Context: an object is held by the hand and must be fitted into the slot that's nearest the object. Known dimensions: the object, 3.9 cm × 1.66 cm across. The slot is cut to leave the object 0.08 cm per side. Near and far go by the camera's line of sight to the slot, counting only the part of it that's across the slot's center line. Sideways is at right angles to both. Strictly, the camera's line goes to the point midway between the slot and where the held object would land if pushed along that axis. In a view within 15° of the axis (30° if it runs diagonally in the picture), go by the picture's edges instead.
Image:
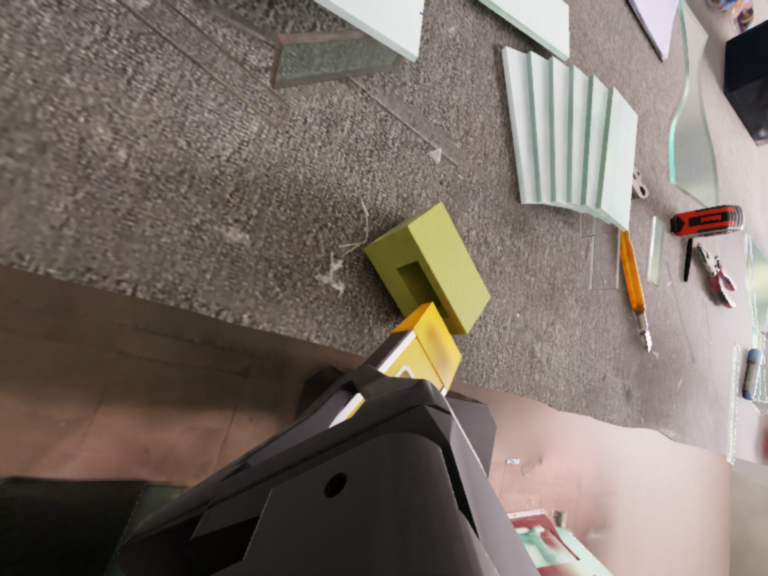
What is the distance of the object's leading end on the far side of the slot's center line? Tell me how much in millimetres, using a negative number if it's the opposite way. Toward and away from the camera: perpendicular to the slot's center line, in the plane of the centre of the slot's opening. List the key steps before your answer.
Leading end at (442, 330), slot at (422, 292)
Gap along the axis ≈ 9.2 mm
Pushed straight in, it lands at (448, 321)
Its miss has a component of 5.7 px away from the camera
Scale that way ≈ 1.13 px/mm
Offset = 5.7 / 1.13 = 5.0 mm
Final answer: 5.0
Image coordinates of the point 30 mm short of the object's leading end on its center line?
(418, 361)
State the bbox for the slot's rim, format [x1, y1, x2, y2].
[396, 260, 449, 320]
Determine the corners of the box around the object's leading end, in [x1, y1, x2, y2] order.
[422, 301, 462, 357]
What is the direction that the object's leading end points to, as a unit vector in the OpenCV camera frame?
[0.56, -0.45, 0.69]
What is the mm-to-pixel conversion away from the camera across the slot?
1.1
